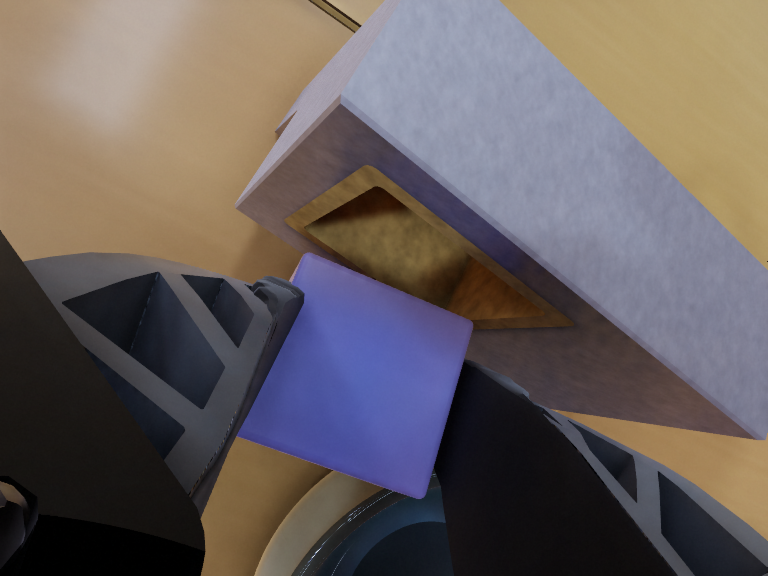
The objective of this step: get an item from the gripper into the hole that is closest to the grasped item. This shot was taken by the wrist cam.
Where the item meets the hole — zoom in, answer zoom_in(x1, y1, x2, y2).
zoom_in(190, 20, 660, 490)
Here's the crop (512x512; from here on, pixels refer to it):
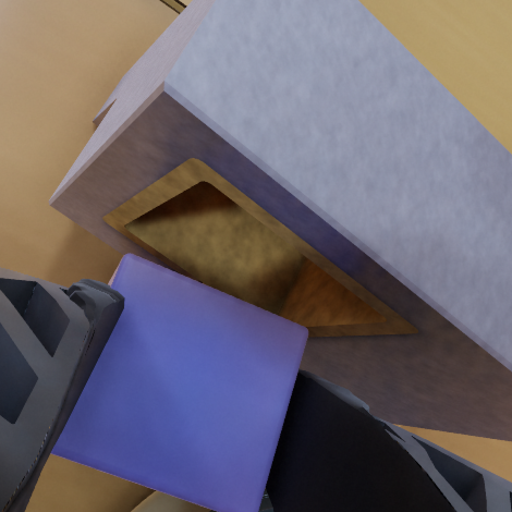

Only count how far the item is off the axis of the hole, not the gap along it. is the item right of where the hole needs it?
no

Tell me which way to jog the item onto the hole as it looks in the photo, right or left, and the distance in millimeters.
Right, 3.7 millimeters

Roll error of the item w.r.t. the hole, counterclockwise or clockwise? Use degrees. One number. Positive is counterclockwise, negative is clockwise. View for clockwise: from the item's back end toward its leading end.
+12

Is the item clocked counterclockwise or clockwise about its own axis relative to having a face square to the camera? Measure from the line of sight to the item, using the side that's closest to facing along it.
Clockwise

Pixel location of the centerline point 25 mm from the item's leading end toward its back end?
(143, 458)

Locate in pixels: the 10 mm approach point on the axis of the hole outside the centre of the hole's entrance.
(213, 328)

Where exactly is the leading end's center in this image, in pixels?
(196, 309)

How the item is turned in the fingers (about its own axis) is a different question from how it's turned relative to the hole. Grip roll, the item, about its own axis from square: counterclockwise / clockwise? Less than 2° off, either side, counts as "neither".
neither

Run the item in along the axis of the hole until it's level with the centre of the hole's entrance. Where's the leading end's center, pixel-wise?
(209, 284)

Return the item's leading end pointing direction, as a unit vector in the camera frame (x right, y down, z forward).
[0.31, -0.89, 0.32]

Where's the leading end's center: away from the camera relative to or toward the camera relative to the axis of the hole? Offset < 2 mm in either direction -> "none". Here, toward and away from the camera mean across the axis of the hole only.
Away

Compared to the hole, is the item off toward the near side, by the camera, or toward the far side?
Toward the far side, 13.7 mm.

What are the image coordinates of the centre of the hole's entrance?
(244, 269)

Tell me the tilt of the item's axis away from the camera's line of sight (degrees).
73°

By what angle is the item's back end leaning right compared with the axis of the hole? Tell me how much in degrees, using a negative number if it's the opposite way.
+9

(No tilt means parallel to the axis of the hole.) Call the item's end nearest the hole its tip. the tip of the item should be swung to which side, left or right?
right

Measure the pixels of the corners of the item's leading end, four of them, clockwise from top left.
(126, 248), (312, 327), (246, 354), (101, 294)
